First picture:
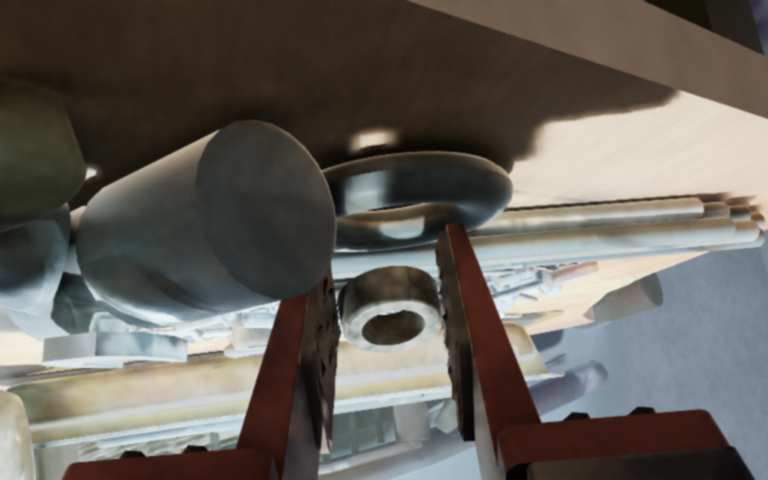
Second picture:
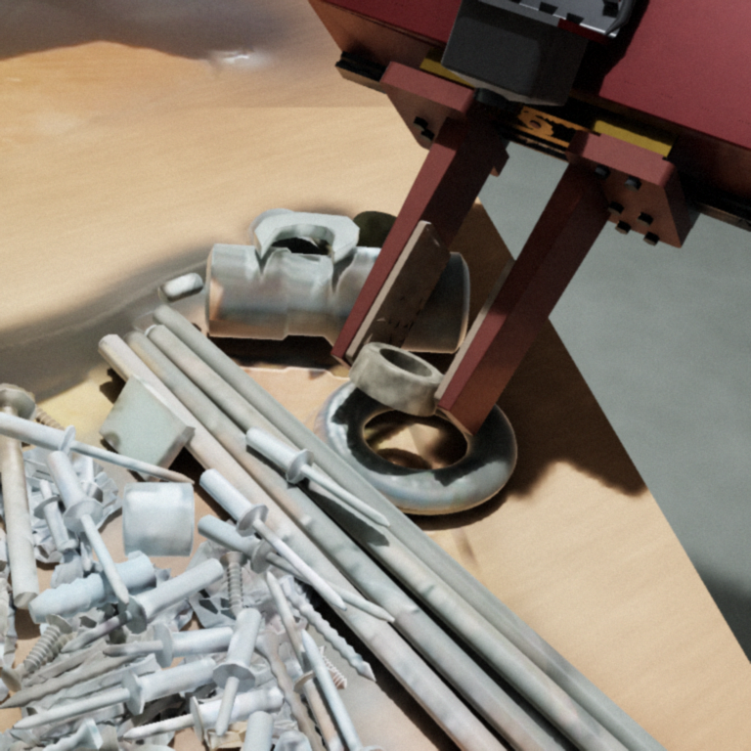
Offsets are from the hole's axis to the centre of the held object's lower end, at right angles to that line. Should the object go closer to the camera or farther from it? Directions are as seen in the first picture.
Closer
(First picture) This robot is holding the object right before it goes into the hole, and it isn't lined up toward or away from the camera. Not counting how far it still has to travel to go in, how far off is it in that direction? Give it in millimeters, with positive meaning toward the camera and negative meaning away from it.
-9 mm
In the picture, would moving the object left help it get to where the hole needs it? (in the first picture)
No
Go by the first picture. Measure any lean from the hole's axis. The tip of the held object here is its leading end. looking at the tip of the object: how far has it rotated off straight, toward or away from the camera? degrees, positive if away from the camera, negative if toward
+26°
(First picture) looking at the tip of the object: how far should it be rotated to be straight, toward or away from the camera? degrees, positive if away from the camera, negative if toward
-26°
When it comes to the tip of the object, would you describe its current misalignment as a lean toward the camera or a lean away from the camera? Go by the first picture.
Away
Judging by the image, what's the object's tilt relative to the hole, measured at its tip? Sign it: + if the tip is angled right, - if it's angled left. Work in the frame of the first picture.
-3°
